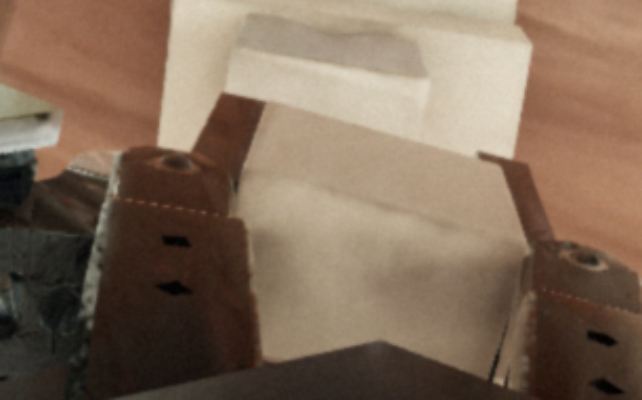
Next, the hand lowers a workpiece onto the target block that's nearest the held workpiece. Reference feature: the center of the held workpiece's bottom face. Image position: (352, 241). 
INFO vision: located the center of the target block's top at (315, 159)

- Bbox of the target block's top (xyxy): [200, 45, 433, 268]
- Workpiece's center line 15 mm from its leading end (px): (350, 286)
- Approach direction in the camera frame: [-0.02, -0.22, 0.98]
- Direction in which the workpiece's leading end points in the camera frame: [0.00, -0.20, 0.98]
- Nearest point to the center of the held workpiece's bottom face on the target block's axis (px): (310, 240)
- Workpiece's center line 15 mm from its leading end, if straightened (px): (354, 288)
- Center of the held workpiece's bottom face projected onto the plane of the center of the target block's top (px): (351, 159)

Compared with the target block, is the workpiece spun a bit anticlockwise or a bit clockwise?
clockwise

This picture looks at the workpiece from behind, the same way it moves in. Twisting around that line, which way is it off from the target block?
Clockwise.

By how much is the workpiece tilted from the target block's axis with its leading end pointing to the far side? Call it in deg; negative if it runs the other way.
1.0

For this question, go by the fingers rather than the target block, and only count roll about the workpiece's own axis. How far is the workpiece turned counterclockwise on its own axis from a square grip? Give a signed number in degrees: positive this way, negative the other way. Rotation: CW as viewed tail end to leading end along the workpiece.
-2.5

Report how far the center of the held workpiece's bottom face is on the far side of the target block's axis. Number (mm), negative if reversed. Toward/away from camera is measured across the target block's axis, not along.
0.0
